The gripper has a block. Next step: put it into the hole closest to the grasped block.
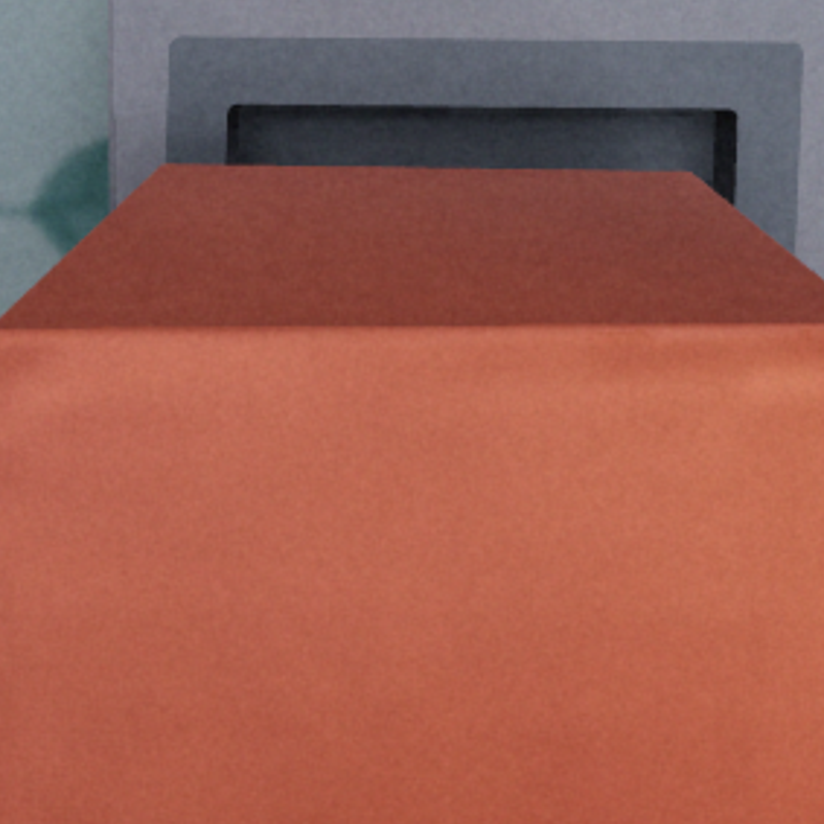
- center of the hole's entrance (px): (467, 384)
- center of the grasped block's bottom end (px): (410, 445)
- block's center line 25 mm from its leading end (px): (411, 535)
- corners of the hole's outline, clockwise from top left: (209, 103), (738, 109), (719, 654), (210, 648)
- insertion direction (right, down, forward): [0.00, -0.09, 1.00]
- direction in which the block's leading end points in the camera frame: [0.01, -0.21, 0.98]
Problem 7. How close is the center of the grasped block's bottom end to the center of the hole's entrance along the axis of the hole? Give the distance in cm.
Hard to tell from nearly end-on: about 0.6 to 2.5 cm. A side view would settle it.
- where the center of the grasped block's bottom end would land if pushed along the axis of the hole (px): (410, 421)
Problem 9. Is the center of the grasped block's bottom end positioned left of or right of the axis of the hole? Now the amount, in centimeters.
0.8 cm left
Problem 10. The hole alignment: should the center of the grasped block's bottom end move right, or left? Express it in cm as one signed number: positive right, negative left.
0.8
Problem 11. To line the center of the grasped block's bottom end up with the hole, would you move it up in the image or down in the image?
up
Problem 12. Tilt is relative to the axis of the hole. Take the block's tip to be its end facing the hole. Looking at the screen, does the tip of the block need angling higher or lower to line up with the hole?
Lower
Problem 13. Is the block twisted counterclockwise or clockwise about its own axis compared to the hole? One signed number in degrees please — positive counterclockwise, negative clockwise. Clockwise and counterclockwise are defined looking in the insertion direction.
0
